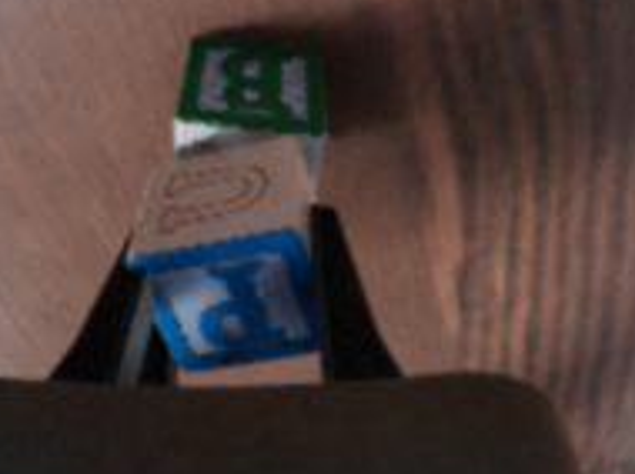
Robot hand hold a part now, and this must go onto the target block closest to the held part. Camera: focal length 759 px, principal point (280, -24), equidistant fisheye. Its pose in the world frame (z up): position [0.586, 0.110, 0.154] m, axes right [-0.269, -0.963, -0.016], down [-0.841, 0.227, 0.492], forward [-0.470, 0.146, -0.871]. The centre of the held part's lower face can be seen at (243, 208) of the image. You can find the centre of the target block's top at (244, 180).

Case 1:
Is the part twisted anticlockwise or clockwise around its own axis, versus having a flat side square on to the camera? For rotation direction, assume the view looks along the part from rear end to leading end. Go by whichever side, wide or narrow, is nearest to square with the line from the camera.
anticlockwise
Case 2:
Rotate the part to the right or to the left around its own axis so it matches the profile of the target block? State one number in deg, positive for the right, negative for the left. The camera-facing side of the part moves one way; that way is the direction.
22
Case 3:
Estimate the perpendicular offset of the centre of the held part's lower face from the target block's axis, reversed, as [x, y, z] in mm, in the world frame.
[2.9, -0.9, 0.0]
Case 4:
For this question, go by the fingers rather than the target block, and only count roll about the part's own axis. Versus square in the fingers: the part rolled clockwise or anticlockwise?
anticlockwise
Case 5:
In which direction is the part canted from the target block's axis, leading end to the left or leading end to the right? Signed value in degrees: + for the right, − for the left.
1
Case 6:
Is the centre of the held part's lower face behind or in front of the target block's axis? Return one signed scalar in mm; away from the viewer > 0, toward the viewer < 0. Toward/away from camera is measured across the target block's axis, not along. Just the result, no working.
3.0
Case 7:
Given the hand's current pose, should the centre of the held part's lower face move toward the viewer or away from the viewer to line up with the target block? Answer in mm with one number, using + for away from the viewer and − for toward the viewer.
-3.0
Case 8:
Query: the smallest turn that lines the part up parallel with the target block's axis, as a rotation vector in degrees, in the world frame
[-3, -10, 0]
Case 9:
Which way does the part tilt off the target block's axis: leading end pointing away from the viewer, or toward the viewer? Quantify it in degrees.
away, 10°
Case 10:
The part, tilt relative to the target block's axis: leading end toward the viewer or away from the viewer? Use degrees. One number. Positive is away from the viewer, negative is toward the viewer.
10
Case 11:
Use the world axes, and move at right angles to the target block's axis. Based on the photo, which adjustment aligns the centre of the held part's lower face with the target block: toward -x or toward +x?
+x
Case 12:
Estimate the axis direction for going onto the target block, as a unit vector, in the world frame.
[0.00, 0.00, -1.00]
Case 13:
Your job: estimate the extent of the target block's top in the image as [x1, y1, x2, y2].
[171, 118, 327, 234]
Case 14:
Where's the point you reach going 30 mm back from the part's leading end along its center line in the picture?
(234, 308)
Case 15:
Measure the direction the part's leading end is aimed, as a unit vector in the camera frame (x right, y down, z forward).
[0.01, -0.33, 0.94]
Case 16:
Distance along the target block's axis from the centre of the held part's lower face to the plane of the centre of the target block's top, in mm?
5.1 mm
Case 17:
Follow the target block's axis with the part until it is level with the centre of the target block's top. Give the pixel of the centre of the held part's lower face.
(244, 190)
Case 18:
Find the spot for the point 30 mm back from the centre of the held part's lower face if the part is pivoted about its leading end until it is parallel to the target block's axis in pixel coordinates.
(234, 327)
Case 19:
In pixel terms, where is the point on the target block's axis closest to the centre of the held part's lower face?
(243, 198)
